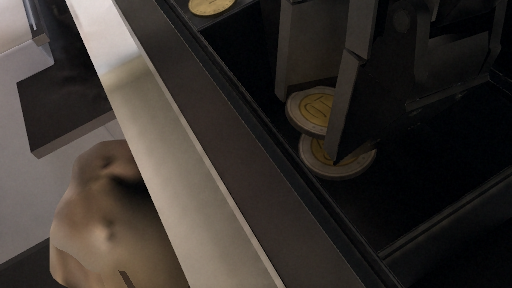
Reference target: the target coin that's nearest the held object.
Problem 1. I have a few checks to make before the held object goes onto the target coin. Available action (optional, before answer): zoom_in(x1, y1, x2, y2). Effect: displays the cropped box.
zoom_in(260, 50, 450, 240)
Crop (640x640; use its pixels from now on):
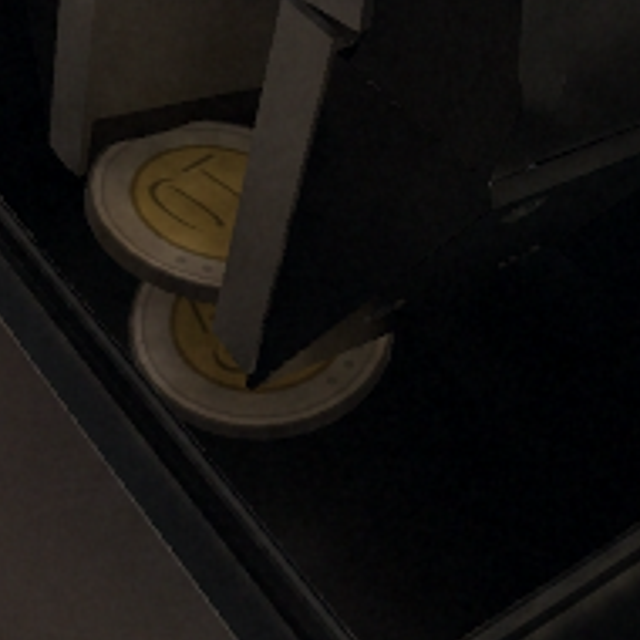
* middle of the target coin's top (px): x=258, y=317
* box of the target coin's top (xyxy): [128, 217, 394, 429]
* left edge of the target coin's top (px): x=127, y=327
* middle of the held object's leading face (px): x=216, y=214
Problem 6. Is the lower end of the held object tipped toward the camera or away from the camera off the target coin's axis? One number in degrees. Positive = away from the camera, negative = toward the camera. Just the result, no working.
-10
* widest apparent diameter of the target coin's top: 266 px
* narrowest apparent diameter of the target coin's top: 211 px
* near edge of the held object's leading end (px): x=229, y=307
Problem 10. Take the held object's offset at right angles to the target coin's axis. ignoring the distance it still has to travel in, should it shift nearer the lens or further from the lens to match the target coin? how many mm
nearer the lens, 6.2 mm
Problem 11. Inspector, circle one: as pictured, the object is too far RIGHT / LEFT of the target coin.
Left
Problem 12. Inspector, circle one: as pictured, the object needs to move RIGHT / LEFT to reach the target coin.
Right
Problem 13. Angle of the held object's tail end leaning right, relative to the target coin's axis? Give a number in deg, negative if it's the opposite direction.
+15
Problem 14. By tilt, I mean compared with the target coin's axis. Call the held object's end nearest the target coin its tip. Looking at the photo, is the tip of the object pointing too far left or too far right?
It's pointing too far left.
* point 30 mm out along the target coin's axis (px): x=245, y=112
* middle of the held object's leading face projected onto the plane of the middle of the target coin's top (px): x=222, y=272
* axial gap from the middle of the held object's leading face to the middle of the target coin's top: 9.5 mm
